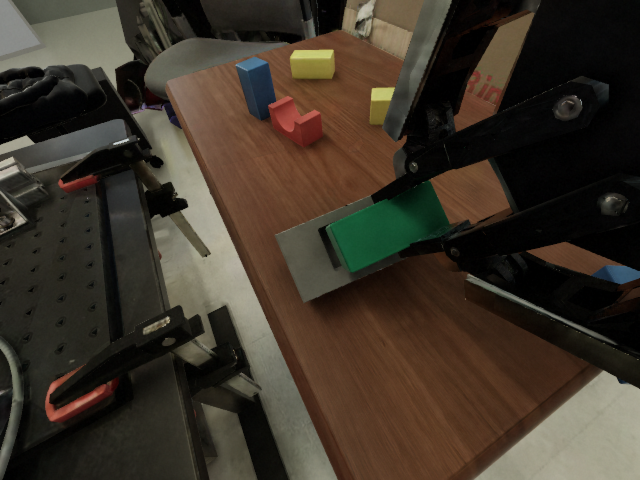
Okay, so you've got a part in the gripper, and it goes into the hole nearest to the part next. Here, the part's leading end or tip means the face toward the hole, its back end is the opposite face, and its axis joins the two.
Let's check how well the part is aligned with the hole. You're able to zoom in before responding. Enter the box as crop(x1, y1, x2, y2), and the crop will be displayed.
crop(280, 120, 490, 330)
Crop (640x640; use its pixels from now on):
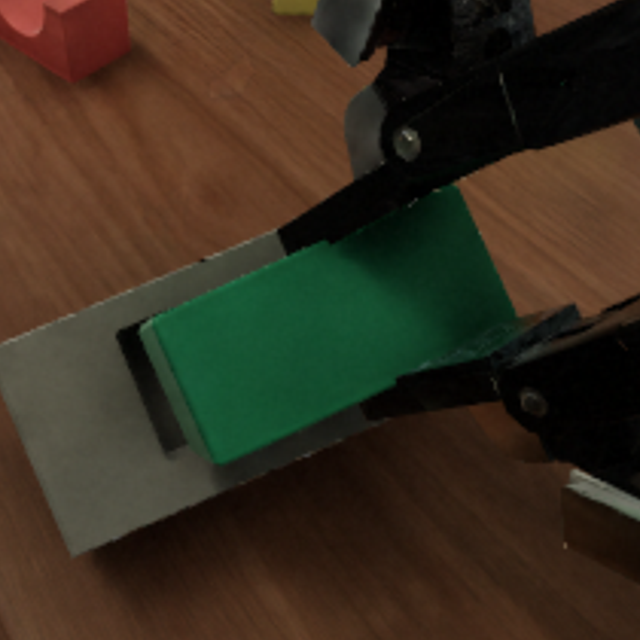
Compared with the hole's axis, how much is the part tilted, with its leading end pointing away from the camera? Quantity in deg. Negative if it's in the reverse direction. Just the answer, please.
2
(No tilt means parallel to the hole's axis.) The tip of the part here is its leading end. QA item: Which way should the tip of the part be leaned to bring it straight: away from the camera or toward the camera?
The tip should be leaned 2° toward the camera.
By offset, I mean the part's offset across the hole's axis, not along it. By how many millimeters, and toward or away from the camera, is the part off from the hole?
3.3 mm away from the camera.
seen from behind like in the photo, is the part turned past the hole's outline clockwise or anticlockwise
anticlockwise
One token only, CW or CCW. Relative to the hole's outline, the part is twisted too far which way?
CCW
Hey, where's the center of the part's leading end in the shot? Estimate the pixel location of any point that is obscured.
x=294, y=331
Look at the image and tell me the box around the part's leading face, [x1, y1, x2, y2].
[135, 211, 451, 455]
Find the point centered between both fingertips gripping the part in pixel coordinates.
x=356, y=307
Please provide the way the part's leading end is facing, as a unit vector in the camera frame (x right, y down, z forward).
[-0.05, 0.02, 1.00]
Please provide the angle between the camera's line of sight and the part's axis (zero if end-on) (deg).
15°
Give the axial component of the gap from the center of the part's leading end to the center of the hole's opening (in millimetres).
3.5 mm
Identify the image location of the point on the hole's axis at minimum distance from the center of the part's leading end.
x=278, y=341
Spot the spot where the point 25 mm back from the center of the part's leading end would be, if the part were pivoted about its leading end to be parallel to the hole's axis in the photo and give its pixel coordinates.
x=335, y=331
